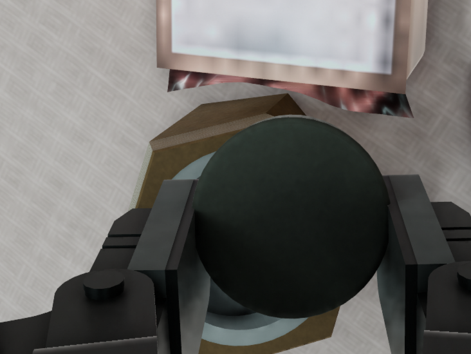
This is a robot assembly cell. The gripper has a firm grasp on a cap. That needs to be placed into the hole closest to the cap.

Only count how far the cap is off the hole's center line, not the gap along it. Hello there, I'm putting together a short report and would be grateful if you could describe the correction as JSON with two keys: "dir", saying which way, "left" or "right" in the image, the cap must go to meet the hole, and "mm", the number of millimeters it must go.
{"dir": "left", "mm": 4}
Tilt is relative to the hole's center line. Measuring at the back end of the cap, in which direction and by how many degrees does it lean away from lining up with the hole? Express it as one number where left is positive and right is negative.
+11°
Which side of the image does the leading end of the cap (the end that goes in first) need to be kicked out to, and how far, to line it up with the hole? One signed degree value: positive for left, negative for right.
11°
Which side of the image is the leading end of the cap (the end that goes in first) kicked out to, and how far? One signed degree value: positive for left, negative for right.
-11°
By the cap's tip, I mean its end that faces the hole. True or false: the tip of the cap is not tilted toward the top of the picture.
True
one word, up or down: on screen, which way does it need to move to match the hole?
down
